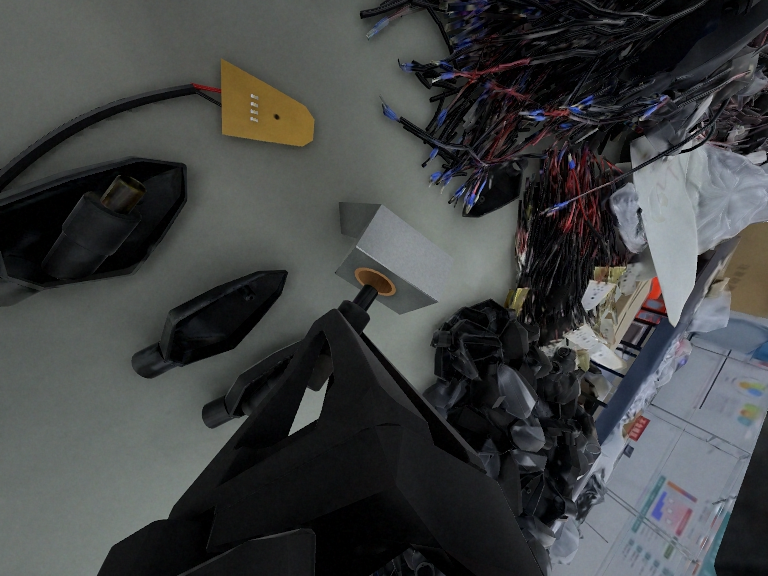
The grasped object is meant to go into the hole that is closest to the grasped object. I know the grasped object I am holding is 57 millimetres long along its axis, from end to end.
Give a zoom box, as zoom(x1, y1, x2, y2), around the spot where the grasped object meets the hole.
zoom(230, 240, 440, 450)
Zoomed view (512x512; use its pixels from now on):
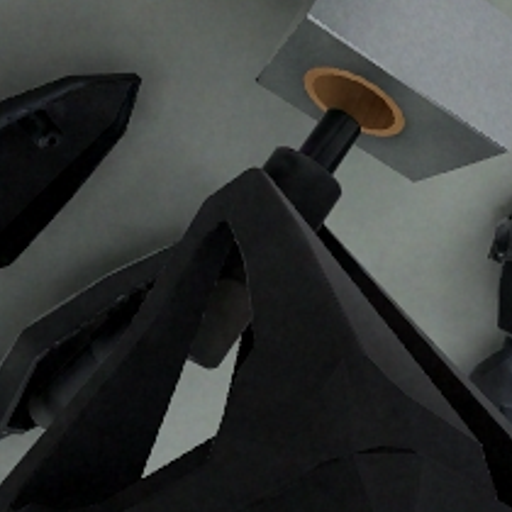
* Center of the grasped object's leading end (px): (345, 119)
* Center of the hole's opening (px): (353, 103)
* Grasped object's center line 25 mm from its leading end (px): (281, 211)
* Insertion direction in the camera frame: [0.40, -0.81, 0.43]
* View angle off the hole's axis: 64°
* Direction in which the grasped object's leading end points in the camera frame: [0.53, -0.78, 0.35]
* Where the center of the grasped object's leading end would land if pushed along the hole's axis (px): (355, 99)
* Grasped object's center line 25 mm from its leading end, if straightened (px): (294, 216)
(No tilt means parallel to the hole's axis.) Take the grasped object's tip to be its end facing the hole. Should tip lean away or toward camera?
away
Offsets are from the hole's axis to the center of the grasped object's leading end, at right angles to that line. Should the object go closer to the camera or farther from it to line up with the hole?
Farther
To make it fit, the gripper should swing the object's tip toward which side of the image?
Left
